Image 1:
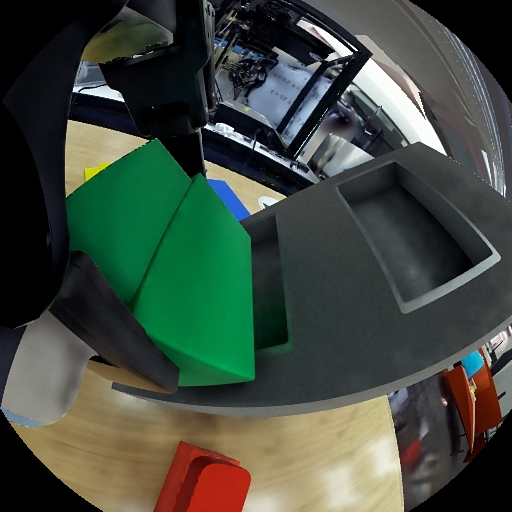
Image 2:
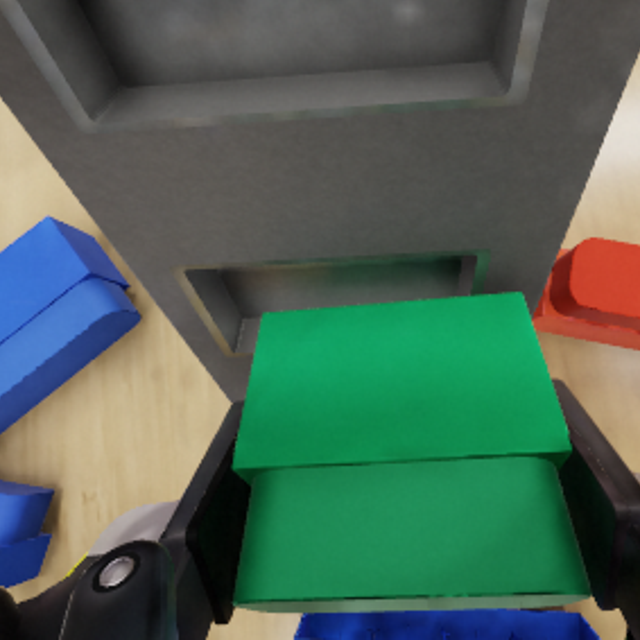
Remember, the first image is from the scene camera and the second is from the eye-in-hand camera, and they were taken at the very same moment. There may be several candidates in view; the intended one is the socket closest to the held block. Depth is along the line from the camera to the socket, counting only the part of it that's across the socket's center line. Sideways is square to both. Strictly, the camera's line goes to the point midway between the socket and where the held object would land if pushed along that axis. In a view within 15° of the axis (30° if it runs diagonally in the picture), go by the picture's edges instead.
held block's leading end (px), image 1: [218, 304]
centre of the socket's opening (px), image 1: [242, 276]
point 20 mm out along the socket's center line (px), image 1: [212, 245]
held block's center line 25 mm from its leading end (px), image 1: [170, 264]
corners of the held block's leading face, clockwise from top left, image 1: [200, 262], [251, 236], [255, 380], [179, 386]
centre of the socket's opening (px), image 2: [338, 311]
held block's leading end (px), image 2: [393, 339]
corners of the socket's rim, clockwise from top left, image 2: [182, 270], [478, 254], [461, 343], [233, 353]
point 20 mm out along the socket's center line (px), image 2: [334, 379]
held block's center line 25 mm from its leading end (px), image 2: [398, 428]
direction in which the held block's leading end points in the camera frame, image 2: [-0.01, -0.78, 0.63]
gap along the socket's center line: 0.0044 m
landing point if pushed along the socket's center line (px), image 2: [392, 326]
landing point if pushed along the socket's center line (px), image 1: [224, 309]
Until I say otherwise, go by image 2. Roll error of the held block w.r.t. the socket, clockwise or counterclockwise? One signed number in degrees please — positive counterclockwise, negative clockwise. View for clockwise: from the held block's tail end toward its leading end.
3
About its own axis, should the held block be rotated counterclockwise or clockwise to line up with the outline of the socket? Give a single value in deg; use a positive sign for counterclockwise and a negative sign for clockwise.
-3
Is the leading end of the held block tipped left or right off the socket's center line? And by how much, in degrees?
0 degrees
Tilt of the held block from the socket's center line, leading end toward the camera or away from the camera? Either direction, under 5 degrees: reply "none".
none
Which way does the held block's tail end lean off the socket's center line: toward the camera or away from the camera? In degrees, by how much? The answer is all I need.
toward, 1 degree
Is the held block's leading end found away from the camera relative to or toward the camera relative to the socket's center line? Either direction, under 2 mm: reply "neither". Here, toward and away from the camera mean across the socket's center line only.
away
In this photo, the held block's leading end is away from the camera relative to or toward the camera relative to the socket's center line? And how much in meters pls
away, 0.0067 m
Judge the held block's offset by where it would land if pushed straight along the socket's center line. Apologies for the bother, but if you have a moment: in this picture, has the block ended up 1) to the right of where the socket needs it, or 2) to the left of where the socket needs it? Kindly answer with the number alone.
1
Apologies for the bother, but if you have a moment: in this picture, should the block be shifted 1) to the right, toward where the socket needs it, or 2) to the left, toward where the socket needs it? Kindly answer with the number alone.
2
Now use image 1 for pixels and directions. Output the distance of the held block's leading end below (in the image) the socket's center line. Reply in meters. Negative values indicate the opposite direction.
0.0152
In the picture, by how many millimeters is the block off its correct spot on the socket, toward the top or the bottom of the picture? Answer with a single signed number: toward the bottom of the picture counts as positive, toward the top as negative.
+15.2 mm
